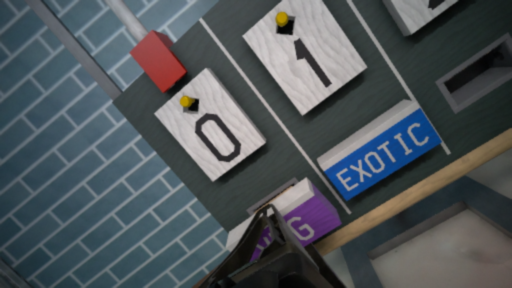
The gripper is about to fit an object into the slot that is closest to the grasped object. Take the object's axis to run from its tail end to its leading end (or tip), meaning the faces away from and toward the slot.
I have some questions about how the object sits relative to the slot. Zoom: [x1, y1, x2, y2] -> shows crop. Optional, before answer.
[230, 130, 330, 230]
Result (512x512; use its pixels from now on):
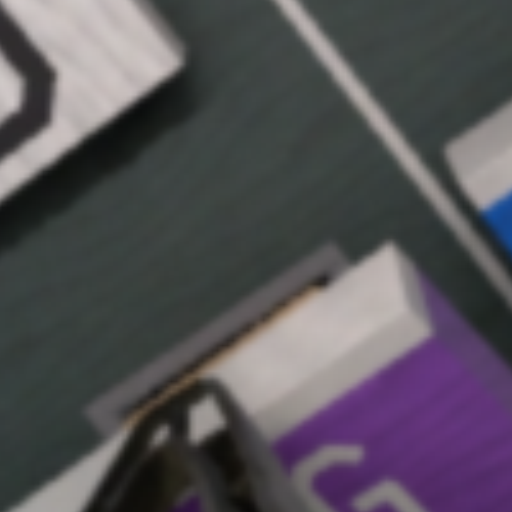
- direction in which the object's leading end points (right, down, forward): [0.06, -0.38, 0.92]
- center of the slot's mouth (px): (256, 392)
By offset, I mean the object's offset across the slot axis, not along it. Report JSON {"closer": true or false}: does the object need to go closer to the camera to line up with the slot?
{"closer": false}
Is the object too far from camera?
No
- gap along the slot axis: 2.6 mm
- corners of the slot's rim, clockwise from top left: (115, 414), (325, 273), (402, 369), (191, 503)
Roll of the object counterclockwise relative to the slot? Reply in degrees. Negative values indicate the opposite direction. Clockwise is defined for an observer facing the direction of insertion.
+3
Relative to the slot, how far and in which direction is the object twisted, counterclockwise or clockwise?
It's twisted 3° counterclockwise.
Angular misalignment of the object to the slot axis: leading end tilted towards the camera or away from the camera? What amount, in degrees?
7 degrees towards
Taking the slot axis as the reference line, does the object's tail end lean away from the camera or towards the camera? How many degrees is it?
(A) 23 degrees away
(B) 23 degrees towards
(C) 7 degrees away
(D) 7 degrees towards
C
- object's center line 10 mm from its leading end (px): (256, 421)
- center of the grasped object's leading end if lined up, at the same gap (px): (256, 400)
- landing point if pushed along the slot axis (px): (254, 373)
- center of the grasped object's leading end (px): (254, 381)
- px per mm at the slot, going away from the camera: 5.6
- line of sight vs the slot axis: 29 degrees
